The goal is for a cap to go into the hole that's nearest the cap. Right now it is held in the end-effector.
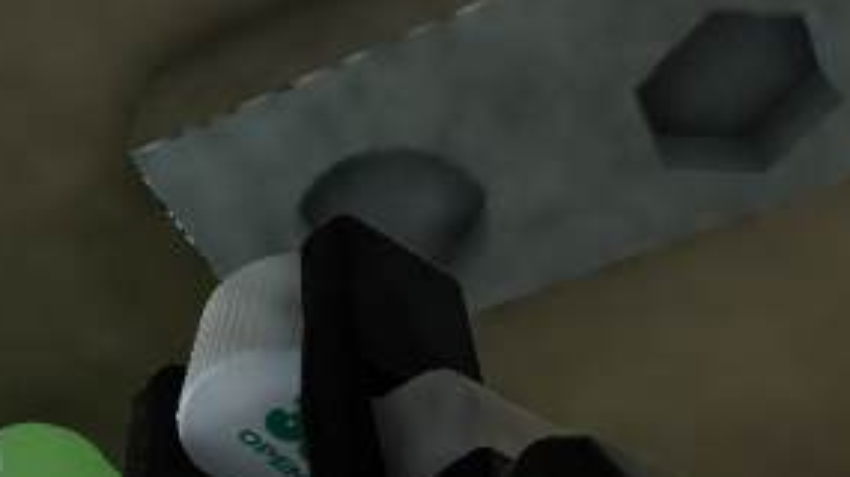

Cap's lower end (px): (317, 342)
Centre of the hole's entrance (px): (394, 229)
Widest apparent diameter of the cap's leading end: 235 px
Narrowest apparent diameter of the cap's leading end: 169 px
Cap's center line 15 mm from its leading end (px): (304, 434)
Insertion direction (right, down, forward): [-0.02, -0.56, 0.83]
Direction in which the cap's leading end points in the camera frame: [0.07, -0.56, 0.82]
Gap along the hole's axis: 32.3 mm
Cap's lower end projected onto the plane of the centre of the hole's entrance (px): (321, 191)

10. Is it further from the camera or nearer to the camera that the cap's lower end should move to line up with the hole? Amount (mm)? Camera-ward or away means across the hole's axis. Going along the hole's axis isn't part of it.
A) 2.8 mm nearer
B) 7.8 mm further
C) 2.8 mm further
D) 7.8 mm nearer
B

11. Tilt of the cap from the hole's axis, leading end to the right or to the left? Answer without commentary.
Right

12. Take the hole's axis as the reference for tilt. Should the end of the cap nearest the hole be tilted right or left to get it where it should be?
left
